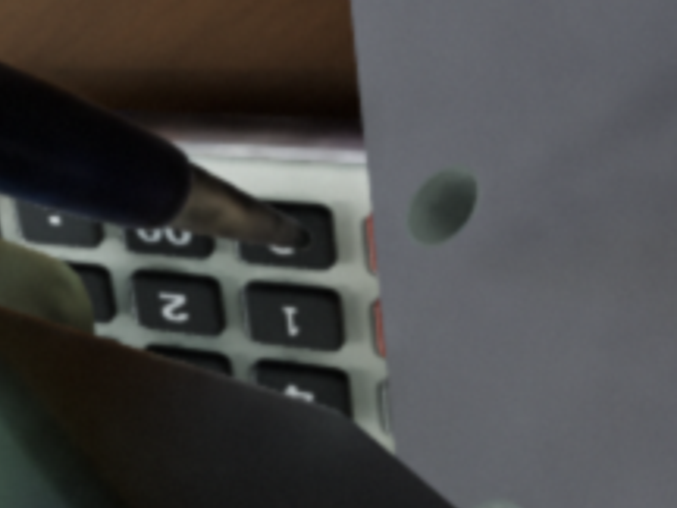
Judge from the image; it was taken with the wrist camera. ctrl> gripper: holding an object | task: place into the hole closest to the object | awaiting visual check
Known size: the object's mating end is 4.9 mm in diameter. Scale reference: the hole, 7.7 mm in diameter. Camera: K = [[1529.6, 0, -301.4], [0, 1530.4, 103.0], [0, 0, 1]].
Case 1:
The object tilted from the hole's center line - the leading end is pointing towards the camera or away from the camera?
away
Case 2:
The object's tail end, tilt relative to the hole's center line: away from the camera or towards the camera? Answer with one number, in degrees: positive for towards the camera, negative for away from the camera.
8.6
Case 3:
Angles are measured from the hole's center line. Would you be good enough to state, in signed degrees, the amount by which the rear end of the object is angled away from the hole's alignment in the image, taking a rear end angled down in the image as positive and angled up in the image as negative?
+6.5°
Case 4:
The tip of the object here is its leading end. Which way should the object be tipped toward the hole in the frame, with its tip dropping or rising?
dropping
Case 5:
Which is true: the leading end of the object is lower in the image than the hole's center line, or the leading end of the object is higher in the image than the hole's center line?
lower
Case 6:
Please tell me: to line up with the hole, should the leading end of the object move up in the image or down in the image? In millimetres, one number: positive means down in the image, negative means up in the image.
-8.7
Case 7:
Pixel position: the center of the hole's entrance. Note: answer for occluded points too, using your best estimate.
(442, 206)
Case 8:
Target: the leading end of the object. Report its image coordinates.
(308, 241)
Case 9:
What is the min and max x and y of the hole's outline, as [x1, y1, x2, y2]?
[408, 168, 477, 244]
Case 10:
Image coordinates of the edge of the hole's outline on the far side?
(417, 193)
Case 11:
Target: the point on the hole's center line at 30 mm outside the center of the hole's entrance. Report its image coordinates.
(186, 61)
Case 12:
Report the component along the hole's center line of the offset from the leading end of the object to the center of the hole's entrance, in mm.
9.7
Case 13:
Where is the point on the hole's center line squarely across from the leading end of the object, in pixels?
(362, 161)
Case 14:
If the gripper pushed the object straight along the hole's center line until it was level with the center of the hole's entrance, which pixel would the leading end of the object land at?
(387, 284)
